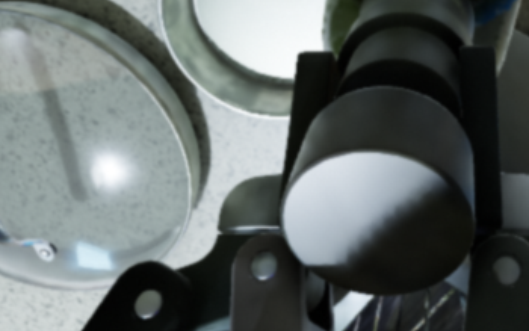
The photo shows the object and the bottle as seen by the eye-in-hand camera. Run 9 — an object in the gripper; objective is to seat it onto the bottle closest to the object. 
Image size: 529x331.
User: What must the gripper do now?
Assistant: Swing the object's rear end 4.4° toward the camera, pivoting on its leading end. Move the object 3.5 mm toward the camera. Then push it straight on.
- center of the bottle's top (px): (396, 119)
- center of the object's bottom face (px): (388, 155)
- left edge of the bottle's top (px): (331, 106)
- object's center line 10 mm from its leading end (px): (382, 191)
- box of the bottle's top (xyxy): [331, 59, 462, 175]
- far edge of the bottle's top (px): (384, 174)
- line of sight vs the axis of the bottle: 29.2°
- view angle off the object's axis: 36.8°
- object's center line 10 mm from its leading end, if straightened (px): (381, 187)
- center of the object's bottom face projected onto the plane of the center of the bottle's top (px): (393, 135)
